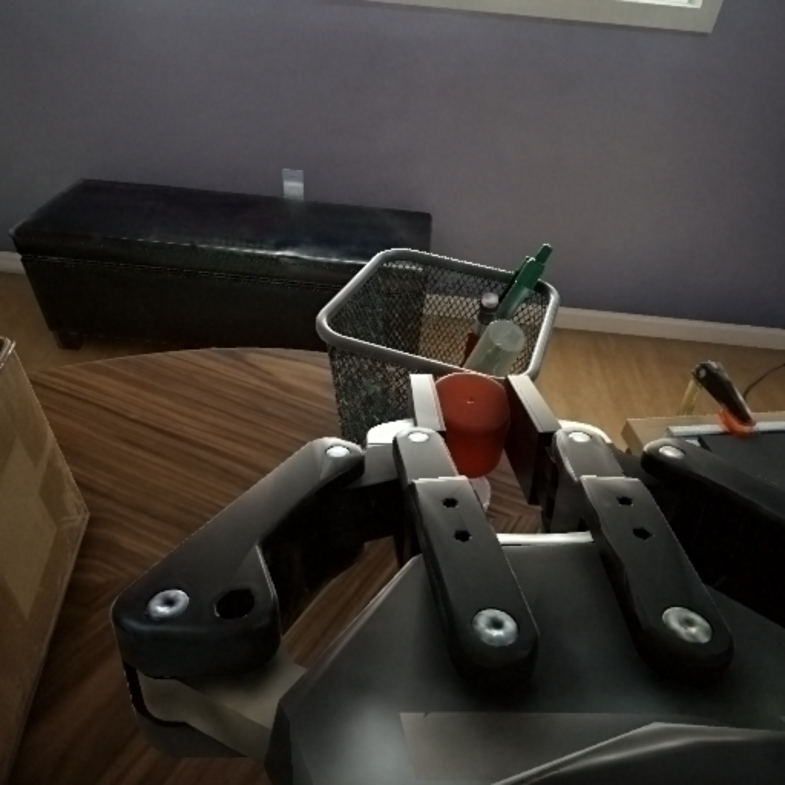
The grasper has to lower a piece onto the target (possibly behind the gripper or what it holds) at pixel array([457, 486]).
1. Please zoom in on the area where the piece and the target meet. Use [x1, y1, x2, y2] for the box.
[330, 360, 510, 540]
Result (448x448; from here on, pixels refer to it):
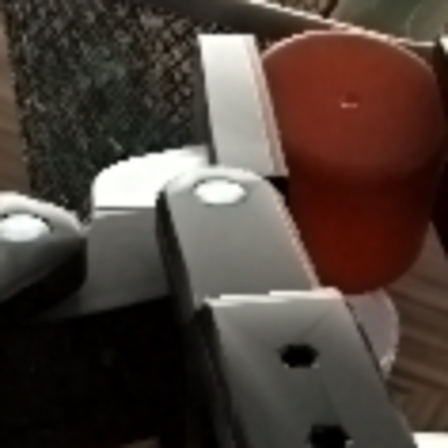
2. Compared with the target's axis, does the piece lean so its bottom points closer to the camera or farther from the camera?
farther
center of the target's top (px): [316, 316]
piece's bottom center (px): [325, 214]
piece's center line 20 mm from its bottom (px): [347, 108]
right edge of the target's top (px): [399, 337]
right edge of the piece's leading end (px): [425, 238]
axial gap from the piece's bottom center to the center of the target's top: 19.2 mm
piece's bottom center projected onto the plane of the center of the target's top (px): [303, 313]
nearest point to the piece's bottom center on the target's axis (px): [339, 217]
